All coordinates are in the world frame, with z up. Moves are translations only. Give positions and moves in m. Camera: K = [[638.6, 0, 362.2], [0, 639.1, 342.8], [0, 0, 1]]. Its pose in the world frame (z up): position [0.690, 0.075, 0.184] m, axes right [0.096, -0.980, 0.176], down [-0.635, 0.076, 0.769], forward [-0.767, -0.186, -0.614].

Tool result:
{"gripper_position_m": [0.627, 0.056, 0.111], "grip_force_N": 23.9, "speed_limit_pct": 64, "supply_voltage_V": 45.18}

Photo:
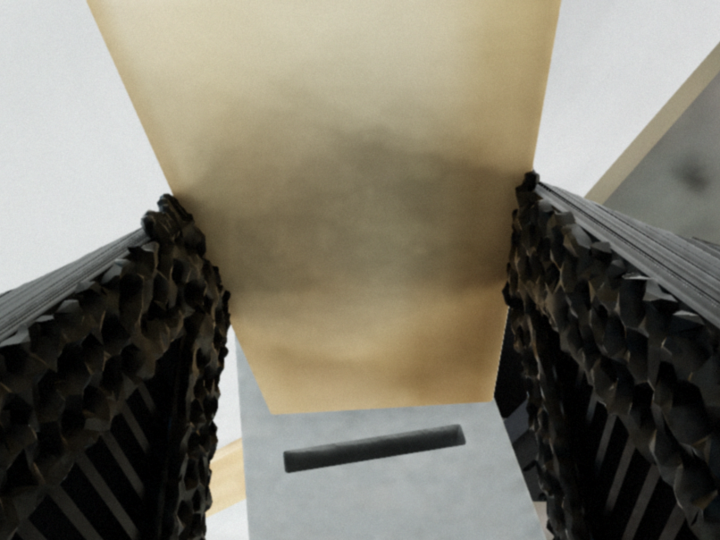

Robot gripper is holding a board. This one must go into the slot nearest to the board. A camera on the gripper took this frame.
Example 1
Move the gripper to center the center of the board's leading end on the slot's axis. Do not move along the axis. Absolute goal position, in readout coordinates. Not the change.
[0.627, 0.055, 0.104]
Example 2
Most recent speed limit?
64%
